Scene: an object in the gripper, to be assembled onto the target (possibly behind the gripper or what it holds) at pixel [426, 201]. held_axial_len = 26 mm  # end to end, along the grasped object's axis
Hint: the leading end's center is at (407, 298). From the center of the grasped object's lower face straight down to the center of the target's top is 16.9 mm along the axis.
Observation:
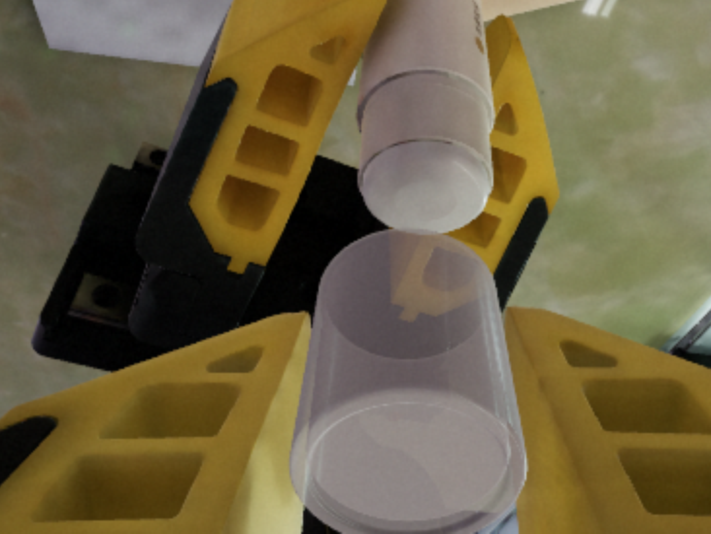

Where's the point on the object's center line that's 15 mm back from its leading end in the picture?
(407, 387)
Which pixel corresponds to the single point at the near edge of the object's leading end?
(405, 226)
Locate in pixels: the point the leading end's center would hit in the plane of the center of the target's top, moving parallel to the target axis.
(407, 204)
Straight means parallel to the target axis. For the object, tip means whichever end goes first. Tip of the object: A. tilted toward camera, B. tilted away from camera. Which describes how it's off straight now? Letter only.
B
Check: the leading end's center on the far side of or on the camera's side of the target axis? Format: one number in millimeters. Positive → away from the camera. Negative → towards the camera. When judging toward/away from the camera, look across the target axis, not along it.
0.6
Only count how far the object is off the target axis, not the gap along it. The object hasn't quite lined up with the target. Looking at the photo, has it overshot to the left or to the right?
It has overshot to the left.
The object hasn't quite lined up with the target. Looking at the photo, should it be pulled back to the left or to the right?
It should be pulled back to the right.
